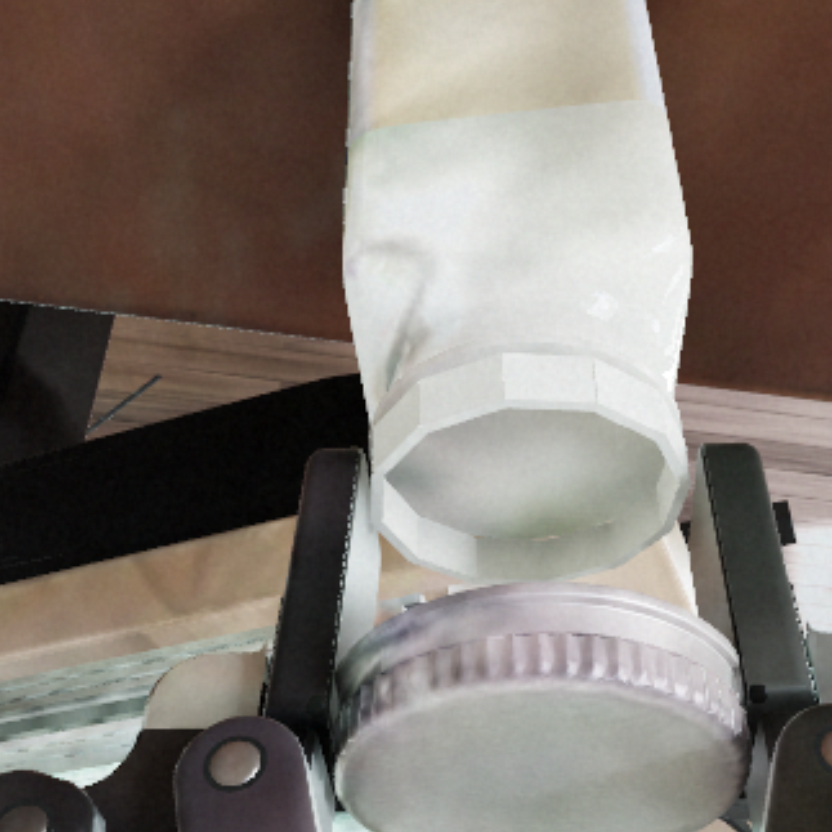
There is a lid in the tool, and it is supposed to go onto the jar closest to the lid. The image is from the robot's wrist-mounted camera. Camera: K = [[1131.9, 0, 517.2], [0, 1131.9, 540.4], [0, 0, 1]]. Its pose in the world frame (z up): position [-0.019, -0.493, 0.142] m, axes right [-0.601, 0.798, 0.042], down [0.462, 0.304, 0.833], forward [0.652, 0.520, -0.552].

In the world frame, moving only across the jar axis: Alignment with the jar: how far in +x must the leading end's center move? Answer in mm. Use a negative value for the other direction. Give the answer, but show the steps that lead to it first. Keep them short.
Move right ≈ 0.3 mm, along [-0.63, 0.77, 0.00]
Move away from the camera ≈ -0.2 mm, along [0.77, 0.63, 0.00]
x: 0.3 × -0.63 + -0.2 × 0.77 = -0.3 mm
=> -0.3
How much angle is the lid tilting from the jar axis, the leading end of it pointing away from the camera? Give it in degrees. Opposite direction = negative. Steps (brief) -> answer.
Leading end at (537, 702)
10 mm back along its center line: (541, 787)
If it were straight, that would be at (542, 791)
The difference has a component of 3.3 px towards the camera
At about 3.61 px/mm, that's 3.3 / 3.61 = 0.9 mm
Its tail end leans asin(0.9 / 10) = 5° that way, so its leading end points away from the camera
=> 5
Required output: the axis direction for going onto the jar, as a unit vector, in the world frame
[0.00, 0.00, -1.00]
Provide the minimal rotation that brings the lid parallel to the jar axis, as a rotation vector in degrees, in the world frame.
[-4, 4, 0]
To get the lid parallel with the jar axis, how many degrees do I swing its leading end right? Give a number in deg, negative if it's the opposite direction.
0
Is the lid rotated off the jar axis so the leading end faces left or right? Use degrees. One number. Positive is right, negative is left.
0
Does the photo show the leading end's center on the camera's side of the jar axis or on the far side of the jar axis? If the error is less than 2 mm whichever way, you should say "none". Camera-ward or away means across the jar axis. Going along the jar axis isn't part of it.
none
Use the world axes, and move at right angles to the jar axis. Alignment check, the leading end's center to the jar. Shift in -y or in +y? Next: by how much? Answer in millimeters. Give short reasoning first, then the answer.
Move right ≈ 0.3 mm, along [-0.63, 0.77, 0.00]
Move away from the camera ≈ -0.2 mm, along [0.77, 0.63, 0.00]
y: 0.3 × 0.77 + -0.2 × 0.63 = 0.1 mm
=> +y, 0.1 mm
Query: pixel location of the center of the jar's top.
(529, 503)
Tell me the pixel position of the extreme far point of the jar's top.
(533, 586)
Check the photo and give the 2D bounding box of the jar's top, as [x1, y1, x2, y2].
[369, 399, 688, 586]
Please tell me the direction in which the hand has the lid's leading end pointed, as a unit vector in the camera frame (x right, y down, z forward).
[-0.03, -0.78, 0.63]
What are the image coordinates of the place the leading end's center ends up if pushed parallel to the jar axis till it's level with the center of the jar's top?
(526, 504)
